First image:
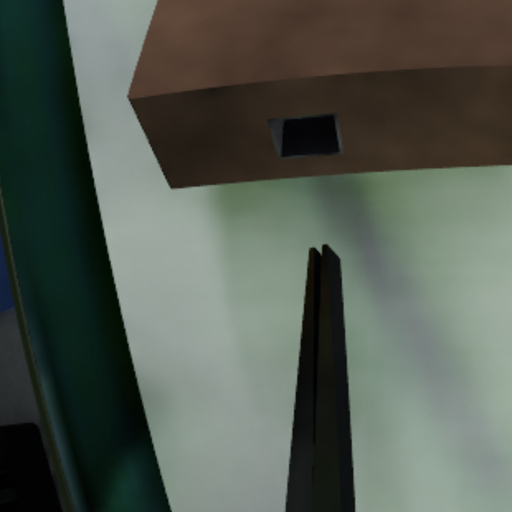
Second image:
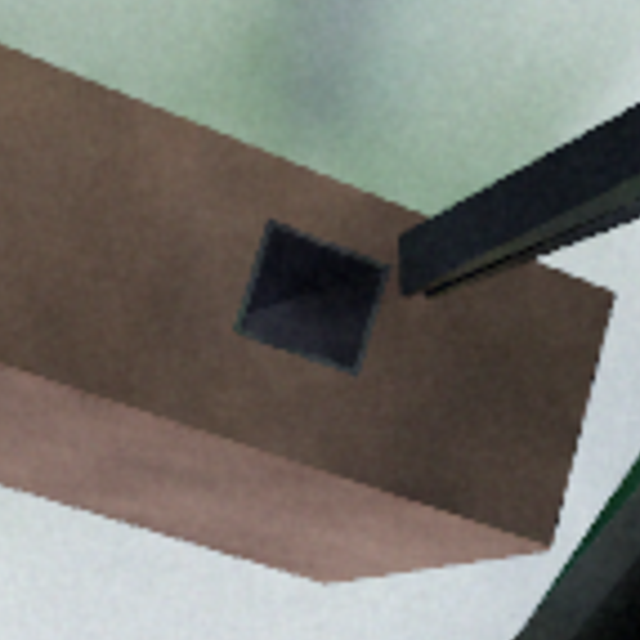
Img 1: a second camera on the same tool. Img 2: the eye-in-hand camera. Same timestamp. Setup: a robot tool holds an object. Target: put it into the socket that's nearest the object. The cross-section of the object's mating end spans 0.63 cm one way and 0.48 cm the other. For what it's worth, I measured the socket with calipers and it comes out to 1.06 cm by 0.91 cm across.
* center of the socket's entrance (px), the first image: [306, 136]
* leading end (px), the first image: [325, 253]
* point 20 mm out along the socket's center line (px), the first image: [302, 228]
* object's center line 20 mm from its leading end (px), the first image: [322, 385]
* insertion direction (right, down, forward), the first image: [0.02, -0.87, 0.49]
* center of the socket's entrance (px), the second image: [313, 298]
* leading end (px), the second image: [415, 267]
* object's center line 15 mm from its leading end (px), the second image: [522, 218]
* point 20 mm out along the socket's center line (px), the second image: [427, 260]
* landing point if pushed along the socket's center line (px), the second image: [259, 318]
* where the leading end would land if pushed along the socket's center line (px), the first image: [327, 121]
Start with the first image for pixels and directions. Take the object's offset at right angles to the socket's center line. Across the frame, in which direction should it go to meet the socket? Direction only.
left
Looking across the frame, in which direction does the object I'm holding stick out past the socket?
To the right.
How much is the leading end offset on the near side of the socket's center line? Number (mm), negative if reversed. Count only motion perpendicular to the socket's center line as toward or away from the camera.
3.8
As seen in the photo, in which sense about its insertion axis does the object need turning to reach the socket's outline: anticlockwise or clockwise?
clockwise
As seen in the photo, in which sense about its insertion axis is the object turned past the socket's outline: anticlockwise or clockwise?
anticlockwise
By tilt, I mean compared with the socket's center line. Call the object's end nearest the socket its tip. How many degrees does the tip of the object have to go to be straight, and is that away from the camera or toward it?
5°, away from the camera
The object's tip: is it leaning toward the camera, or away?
toward
